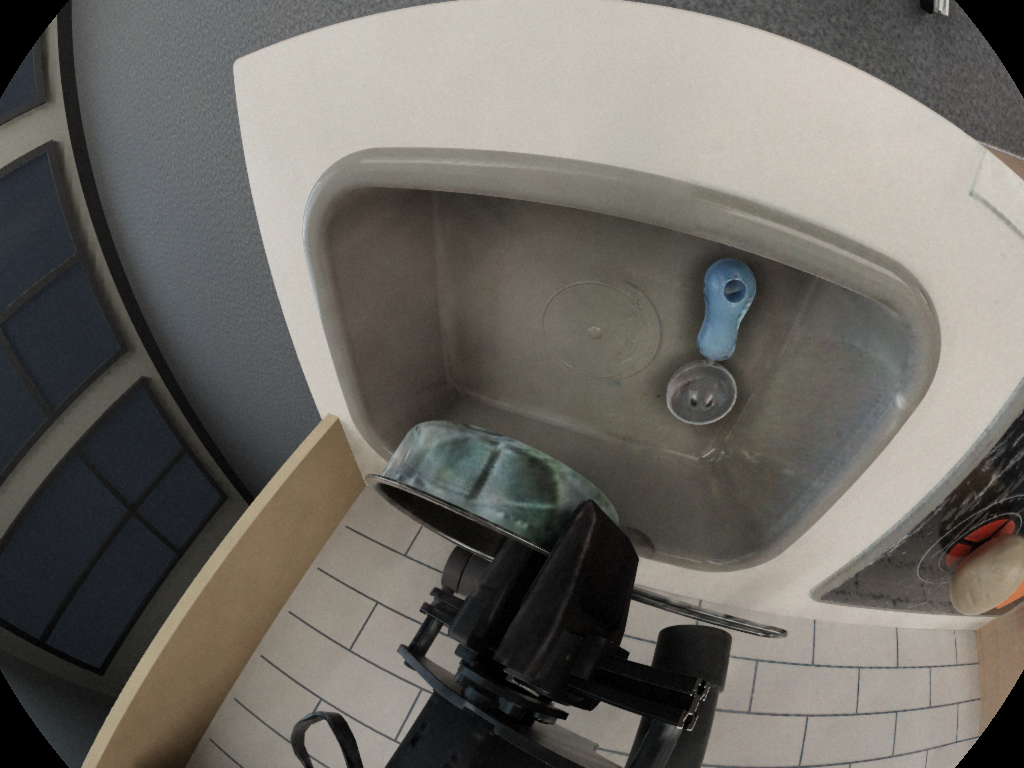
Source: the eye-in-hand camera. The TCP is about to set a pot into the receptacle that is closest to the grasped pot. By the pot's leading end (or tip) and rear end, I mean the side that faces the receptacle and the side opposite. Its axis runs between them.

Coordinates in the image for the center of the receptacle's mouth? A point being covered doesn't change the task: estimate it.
x=574, y=423

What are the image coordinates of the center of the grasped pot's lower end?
x=513, y=479

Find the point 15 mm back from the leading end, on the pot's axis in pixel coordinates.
x=497, y=513

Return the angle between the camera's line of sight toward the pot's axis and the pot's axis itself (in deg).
73°

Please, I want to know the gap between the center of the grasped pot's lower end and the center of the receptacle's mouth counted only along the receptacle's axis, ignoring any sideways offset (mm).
19.7 mm

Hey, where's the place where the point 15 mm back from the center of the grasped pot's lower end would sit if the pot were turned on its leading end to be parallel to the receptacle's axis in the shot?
x=499, y=510

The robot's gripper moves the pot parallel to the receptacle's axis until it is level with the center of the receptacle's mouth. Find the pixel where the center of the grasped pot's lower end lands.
x=530, y=444

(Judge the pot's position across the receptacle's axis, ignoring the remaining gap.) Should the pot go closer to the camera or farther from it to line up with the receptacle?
Closer

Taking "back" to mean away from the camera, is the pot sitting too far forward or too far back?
too far back

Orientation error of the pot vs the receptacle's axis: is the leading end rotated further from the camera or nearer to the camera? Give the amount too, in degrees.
Nearer, 16°

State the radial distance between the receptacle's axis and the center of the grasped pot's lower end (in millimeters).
25.9 mm
